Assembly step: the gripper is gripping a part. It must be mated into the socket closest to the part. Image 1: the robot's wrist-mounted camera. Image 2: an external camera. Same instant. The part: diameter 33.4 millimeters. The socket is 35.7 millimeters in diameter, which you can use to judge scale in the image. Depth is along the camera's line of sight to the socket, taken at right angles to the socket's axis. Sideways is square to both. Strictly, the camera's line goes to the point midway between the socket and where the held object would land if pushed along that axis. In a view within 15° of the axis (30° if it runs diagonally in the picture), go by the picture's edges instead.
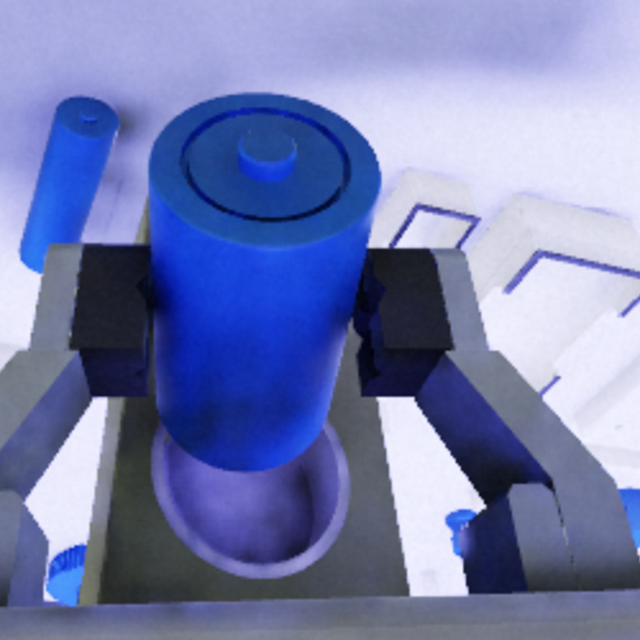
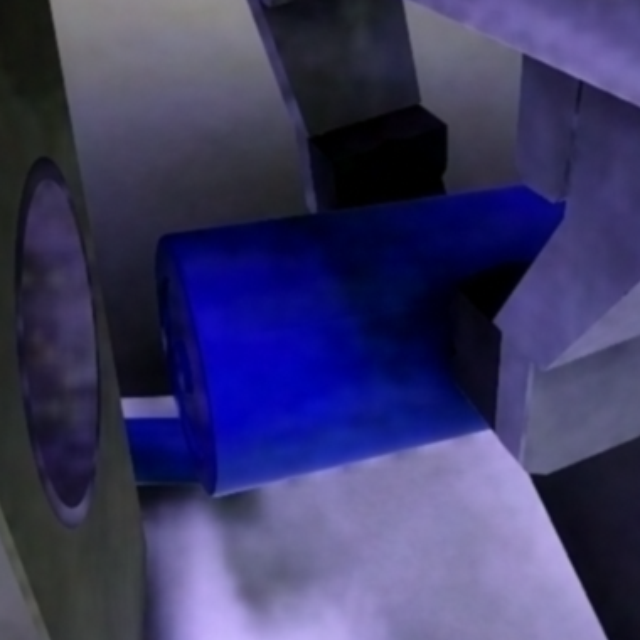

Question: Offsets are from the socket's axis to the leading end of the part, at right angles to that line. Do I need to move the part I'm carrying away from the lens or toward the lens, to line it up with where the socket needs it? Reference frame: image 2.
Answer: I need to move it toward the lens.
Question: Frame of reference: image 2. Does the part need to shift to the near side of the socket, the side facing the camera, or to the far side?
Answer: near
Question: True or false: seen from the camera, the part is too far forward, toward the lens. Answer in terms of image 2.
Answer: False
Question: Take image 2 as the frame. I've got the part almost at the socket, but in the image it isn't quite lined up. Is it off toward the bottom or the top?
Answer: bottom
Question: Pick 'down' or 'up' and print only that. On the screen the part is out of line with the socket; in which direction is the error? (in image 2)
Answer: down
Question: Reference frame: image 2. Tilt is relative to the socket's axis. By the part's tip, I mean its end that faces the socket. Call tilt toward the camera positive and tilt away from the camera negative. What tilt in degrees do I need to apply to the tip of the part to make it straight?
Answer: -10°
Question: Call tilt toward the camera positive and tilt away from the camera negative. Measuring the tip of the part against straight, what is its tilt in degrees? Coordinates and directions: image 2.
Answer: +10°
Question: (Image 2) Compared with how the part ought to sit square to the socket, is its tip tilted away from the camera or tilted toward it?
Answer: Toward it
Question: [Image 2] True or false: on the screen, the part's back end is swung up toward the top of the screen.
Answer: True
